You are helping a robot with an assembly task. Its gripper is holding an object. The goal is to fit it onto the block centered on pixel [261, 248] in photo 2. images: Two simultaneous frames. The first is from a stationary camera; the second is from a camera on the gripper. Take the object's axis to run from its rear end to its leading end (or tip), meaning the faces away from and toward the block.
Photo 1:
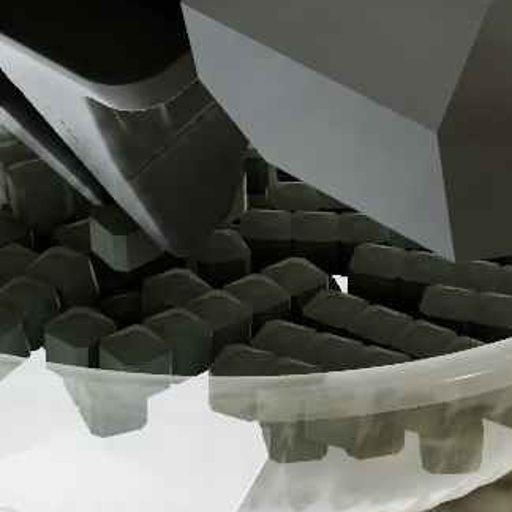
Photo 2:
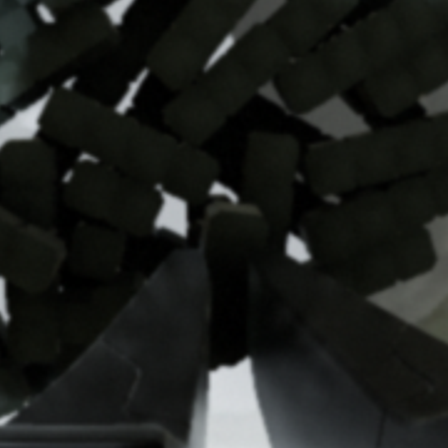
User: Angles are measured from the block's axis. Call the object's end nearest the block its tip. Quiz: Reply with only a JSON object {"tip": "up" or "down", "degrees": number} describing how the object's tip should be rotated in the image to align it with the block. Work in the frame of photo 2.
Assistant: {"tip": "down", "degrees": 5.9}

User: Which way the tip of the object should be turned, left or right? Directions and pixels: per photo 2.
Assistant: It should be turned to the right.

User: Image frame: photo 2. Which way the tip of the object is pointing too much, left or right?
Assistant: It points too much to the left.

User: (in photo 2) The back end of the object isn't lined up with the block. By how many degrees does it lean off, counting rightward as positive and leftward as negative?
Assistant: +1.7°

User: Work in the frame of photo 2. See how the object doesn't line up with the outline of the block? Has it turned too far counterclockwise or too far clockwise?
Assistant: clockwise

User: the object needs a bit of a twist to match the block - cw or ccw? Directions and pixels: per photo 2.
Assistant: ccw

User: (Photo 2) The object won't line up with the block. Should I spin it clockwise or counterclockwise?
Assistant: Spin it 2.0° counterclockwise.

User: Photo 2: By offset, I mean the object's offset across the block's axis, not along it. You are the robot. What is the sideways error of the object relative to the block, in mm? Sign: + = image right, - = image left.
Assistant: -7 mm

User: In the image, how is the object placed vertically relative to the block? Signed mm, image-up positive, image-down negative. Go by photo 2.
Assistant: -2 mm

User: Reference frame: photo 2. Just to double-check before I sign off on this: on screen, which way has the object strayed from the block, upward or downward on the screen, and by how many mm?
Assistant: Downward, 2 mm
